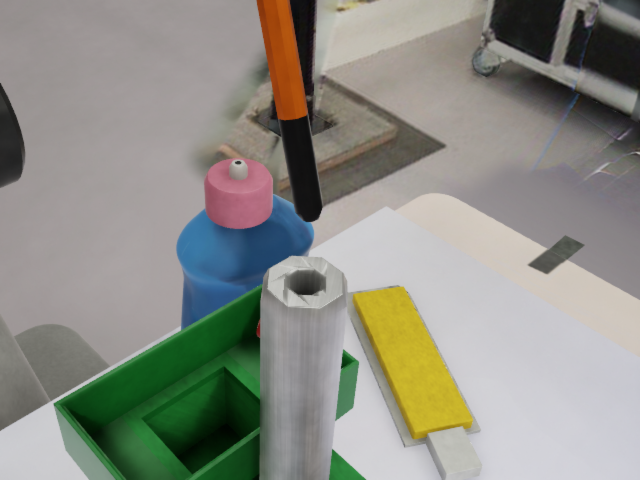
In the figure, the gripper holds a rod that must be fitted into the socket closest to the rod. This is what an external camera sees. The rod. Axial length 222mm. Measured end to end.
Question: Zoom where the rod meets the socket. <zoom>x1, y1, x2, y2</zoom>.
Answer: <zoom>220, 100, 470, 350</zoom>
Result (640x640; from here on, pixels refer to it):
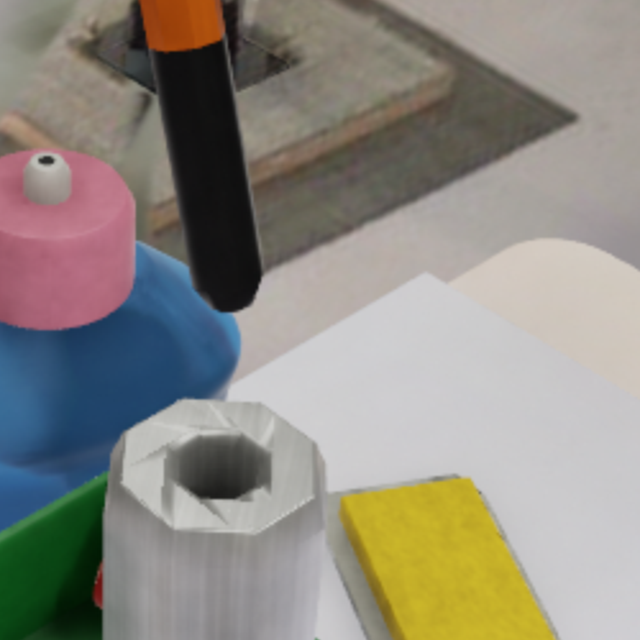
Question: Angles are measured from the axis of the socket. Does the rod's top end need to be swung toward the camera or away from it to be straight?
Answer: The top end needs to be swung toward the camera.
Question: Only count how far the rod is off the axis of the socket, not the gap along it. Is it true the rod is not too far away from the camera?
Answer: Yes
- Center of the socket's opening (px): (218, 462)
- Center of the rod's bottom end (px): (233, 305)
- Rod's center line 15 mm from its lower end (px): (209, 165)
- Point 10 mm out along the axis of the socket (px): (222, 391)
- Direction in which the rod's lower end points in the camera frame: [0.15, 0.90, 0.41]
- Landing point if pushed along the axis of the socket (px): (223, 466)
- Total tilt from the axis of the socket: 19.0 degrees
